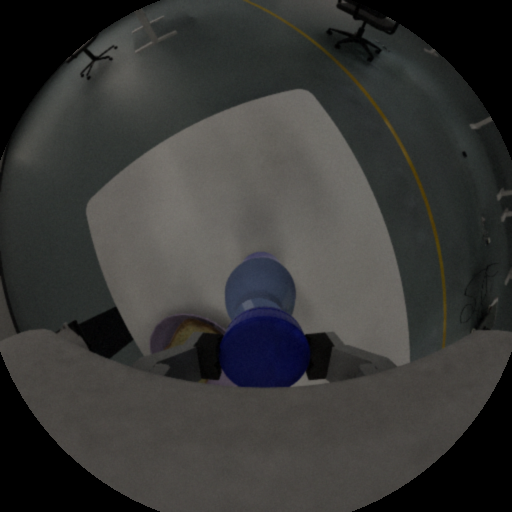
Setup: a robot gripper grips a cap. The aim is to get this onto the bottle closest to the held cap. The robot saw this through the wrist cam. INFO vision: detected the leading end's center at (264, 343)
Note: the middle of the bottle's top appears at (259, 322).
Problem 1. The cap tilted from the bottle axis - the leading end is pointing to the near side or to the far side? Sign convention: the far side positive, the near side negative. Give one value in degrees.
8

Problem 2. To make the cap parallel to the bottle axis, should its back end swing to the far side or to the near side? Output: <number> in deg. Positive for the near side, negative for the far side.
-8

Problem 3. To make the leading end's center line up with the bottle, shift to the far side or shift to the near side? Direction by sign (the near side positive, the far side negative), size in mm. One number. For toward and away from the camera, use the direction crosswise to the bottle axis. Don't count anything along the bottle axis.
-1.9

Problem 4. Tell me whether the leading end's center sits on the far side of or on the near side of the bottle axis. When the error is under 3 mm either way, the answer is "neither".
neither

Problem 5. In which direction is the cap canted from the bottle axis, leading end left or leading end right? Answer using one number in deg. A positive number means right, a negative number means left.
1

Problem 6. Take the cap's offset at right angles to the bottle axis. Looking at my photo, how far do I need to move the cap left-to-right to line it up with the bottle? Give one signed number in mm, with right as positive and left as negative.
-2.3 mm

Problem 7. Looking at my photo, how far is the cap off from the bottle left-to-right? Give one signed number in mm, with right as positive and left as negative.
+2.3 mm
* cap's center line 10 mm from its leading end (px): (264, 352)
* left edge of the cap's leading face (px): (224, 342)
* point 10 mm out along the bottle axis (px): (259, 328)
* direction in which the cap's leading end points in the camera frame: [0.04, 0.06, 1.00]
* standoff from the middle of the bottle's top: 32.0 mm
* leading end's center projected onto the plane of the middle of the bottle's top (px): (263, 319)
